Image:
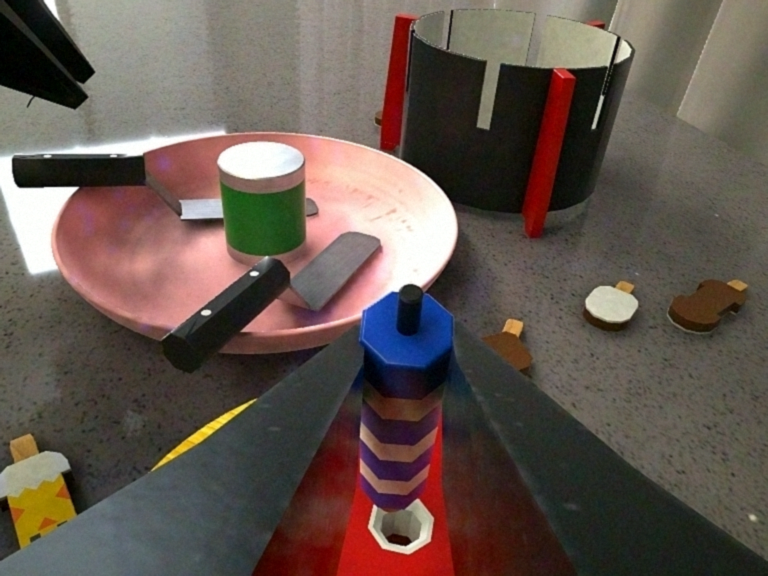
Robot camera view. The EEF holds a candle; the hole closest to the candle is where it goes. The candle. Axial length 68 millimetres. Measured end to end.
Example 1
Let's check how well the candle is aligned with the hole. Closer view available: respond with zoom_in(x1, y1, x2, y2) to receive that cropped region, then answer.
zoom_in(270, 286, 560, 576)
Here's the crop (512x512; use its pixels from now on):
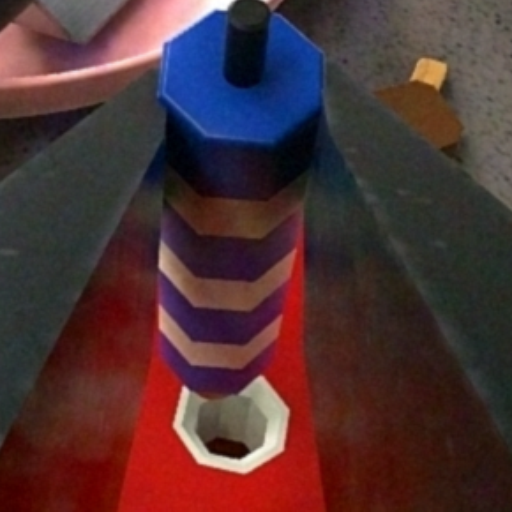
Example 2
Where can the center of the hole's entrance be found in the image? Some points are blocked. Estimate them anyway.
(232, 418)
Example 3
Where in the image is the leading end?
(213, 376)
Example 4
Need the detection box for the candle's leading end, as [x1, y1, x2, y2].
[185, 348, 240, 404]
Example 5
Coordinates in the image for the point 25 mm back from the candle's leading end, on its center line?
(222, 284)
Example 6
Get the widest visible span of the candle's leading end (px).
56
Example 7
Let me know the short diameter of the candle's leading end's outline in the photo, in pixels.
55
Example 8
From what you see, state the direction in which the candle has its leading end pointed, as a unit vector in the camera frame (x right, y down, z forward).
[-0.03, 0.63, 0.78]
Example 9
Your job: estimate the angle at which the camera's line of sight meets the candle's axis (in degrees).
20
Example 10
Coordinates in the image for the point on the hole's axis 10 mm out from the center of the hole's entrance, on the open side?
(238, 370)
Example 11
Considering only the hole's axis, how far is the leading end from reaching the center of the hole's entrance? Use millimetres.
14.1 mm
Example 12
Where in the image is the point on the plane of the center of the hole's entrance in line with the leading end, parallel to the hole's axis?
(205, 444)
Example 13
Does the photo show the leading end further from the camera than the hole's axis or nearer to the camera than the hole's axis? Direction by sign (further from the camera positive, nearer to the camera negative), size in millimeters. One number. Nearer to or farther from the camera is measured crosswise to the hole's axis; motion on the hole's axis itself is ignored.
-4.1
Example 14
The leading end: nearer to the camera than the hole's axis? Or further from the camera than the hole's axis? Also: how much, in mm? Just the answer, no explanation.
4.1 mm nearer
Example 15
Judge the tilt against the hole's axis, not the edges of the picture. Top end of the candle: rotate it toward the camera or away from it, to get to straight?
Away
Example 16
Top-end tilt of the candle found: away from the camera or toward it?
The top end is tilted 15° toward the camera.
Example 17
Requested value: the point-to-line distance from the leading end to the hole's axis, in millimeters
5.0
